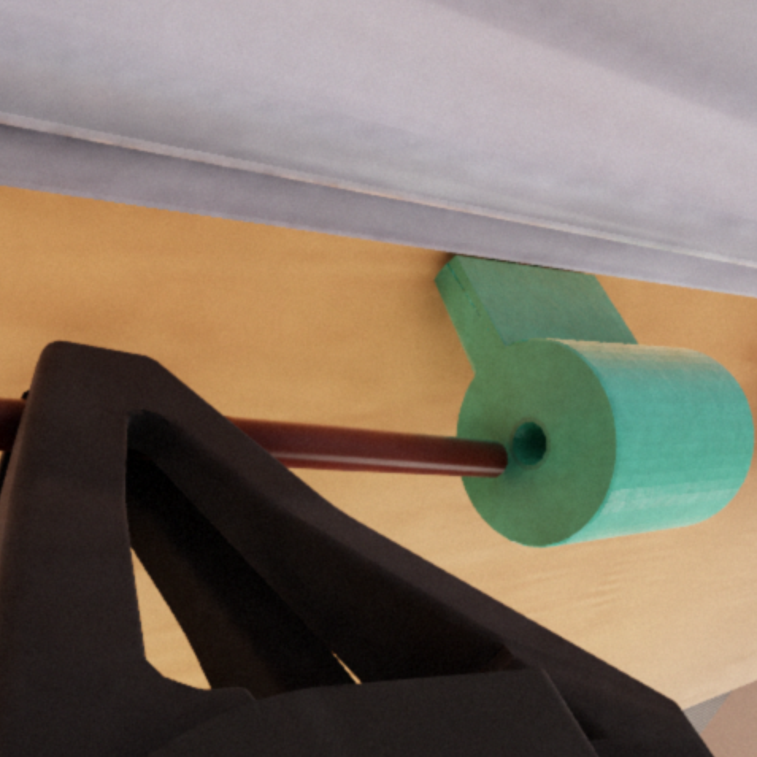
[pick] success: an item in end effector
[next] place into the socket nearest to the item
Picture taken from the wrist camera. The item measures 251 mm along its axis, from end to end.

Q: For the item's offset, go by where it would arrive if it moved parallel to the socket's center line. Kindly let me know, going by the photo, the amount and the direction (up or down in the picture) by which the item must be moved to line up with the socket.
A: Up, 2.4 mm
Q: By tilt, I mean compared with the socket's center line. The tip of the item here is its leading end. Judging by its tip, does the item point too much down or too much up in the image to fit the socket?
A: down
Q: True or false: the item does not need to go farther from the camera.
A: True
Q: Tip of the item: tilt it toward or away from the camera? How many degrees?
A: Toward, 4°
